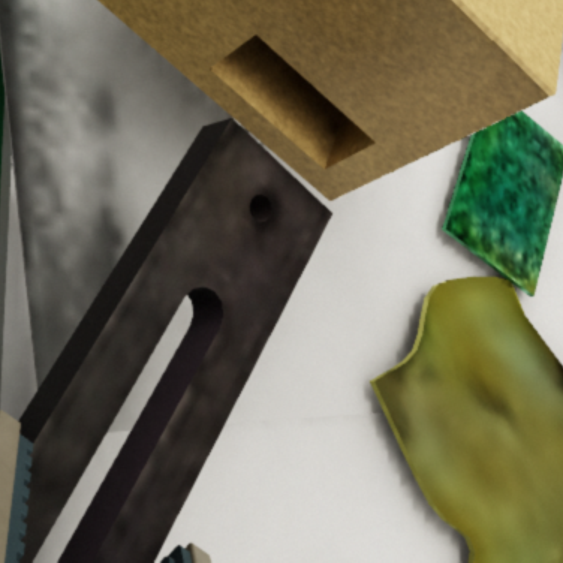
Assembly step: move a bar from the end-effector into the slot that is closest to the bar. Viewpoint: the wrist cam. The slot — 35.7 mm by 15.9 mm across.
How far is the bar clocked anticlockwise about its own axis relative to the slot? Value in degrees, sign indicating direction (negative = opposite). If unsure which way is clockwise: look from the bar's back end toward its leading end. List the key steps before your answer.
Across its leading end, its midline runs from (217, 122) to (316, 215)
Matched to the slot, that would run from (213, 123) to (320, 214)
So it's rolled about 5° clockwise
Answer: -5
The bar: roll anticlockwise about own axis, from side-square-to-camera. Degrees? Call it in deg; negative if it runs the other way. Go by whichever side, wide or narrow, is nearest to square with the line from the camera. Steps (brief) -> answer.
Across its leading end, its midline runs from (217, 122) to (316, 215)
Square to the camera, that would run from (203, 133) to (334, 207)
So it's rolled about 28° clockwise
Answer: -28
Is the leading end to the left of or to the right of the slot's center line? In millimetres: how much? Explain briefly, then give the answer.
Leading end at (267, 170), slot at (291, 105)
Gap along the axis ≈ 19.6 mm
Pushed straight in, it lands at (293, 106)
Its miss has a component of 2.0 px to the right
Scale that way ≈ 4.67 px/mm
Offset = 2.0 / 4.67 = 0.4 mm
Answer: right, 0.4 mm
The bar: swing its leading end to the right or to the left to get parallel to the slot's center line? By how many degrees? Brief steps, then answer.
Leading end at (267, 170)
50 mm back along its center line: (144, 387)
If it were straight, that would be at (182, 381)
The difference has a component of 33.5 px to the left
At about 5.86 px/mm, that's 33.5 / 5.86 = 5.7 mm
Its back end leans asin(5.7 / 50) = 7° that way, so its leading end points to the right
Answer: left, 7 degrees
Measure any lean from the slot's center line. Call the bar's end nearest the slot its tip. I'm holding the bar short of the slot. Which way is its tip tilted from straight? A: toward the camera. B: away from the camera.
A
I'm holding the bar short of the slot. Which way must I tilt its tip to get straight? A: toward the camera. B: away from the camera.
B
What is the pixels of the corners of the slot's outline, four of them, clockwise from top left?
(209, 68), (255, 34), (376, 142), (324, 169)
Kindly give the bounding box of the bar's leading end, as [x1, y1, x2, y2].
[202, 117, 333, 217]
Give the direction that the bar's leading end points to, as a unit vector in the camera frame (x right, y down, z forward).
[0.49, -0.75, 0.43]
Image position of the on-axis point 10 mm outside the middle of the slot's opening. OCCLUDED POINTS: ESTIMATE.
(279, 136)
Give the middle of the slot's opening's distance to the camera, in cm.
19.6 cm
